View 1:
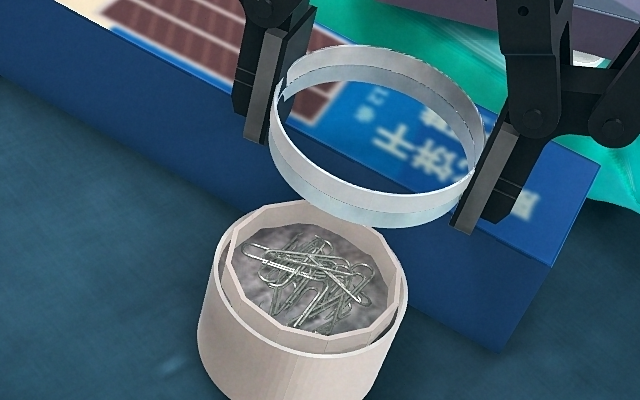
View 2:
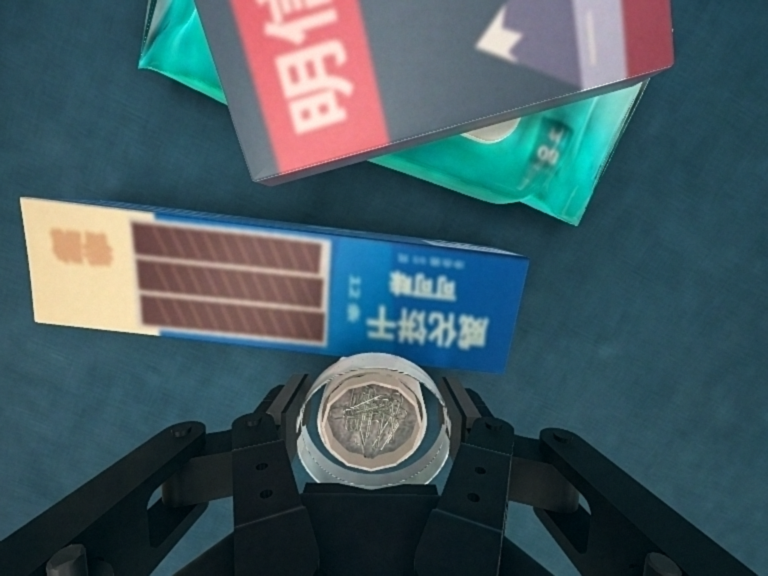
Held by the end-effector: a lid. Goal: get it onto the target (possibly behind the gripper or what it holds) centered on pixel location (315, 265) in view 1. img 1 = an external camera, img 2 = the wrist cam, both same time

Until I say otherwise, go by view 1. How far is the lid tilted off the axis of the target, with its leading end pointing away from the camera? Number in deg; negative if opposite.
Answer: 2
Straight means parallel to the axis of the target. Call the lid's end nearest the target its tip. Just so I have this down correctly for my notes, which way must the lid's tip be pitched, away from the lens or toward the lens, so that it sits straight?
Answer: Toward
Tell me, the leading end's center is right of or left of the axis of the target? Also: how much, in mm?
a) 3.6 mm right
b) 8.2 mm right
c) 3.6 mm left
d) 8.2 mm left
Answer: a
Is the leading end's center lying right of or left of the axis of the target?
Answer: Right
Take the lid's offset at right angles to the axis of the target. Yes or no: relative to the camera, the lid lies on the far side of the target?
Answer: Yes
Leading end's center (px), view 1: [369, 149]
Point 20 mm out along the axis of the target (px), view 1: [332, 217]
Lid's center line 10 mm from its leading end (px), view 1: [378, 123]
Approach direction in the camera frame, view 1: [-0.22, 0.68, 0.70]
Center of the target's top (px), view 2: [372, 427]
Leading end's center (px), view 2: [374, 416]
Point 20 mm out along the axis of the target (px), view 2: [372, 455]
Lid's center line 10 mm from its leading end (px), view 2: [373, 432]
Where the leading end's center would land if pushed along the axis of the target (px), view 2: [374, 384]
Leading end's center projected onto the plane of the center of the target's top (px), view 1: [346, 214]
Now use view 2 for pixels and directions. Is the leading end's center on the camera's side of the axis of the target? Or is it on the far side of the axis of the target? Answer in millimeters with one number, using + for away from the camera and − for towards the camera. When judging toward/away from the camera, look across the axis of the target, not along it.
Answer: -23.6
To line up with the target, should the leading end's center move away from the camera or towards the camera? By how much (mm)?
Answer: Away, 23.6 mm
